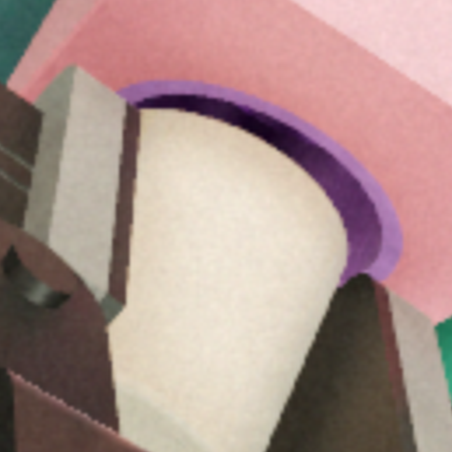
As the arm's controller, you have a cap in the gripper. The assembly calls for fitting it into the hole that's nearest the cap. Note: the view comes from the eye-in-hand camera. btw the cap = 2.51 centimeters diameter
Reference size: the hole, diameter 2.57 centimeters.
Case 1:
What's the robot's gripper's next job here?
Tilt the cap's tail end 3 deg further from the camera, pivoting on its leading end. Move the cap 1.9 mm to the right. Then slide it straight in.
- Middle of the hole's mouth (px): [244, 192]
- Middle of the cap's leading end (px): [211, 207]
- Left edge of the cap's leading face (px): [81, 142]
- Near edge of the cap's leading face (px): [249, 131]
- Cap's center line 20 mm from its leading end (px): [120, 393]
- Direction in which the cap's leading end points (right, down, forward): [0.36, -0.69, 0.63]
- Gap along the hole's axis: 2.9 mm
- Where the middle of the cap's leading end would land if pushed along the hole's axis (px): [224, 181]
